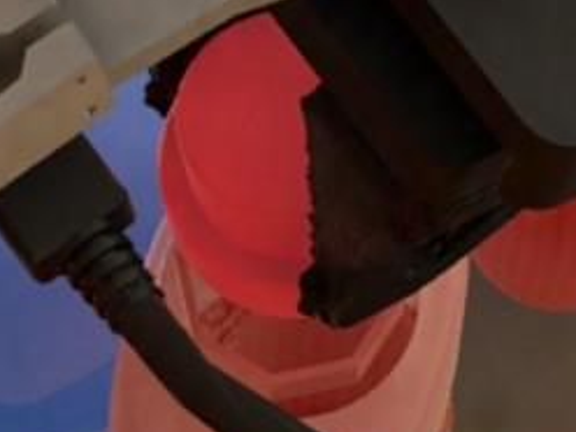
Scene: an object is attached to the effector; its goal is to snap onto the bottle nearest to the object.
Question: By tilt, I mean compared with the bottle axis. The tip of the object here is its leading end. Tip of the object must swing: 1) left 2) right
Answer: 1

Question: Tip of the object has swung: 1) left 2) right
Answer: 2

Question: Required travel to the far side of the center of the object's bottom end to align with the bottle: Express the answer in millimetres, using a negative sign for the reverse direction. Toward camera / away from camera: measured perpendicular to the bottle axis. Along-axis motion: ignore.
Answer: -8

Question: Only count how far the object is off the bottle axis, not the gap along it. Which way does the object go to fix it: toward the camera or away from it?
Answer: Toward the camera, 8 mm.

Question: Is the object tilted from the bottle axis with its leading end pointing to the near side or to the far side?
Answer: near side
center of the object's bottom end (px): [303, 185]
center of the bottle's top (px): [289, 274]
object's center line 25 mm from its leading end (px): [286, 116]
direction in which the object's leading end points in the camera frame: [0.09, 0.38, 0.92]
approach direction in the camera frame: [0.00, 0.34, 0.94]
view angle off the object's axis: 21 degrees
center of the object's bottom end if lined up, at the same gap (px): [289, 246]
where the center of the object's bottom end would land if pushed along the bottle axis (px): [302, 214]
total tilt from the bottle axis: 6 degrees
